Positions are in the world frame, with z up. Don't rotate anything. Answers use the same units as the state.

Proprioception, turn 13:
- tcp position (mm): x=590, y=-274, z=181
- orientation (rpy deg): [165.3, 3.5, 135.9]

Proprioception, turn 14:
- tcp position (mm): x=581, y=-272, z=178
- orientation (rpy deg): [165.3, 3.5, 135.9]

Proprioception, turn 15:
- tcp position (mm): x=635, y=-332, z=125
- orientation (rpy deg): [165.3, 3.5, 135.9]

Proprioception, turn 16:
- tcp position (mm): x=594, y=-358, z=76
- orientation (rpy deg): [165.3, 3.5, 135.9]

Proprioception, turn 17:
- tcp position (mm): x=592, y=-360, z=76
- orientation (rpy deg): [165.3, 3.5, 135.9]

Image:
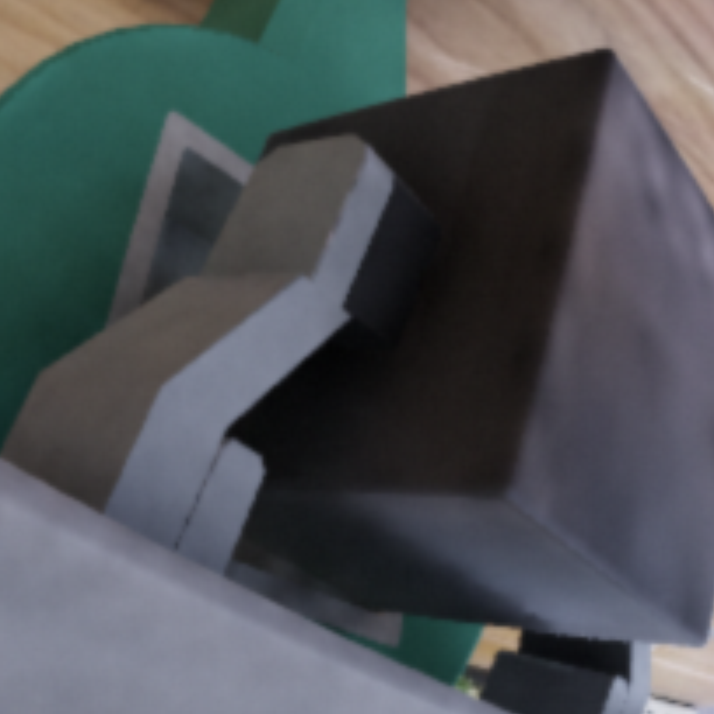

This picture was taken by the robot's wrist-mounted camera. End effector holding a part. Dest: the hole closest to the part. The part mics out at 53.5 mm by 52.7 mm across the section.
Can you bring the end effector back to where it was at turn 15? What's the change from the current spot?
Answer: x=43, y=28, z=49
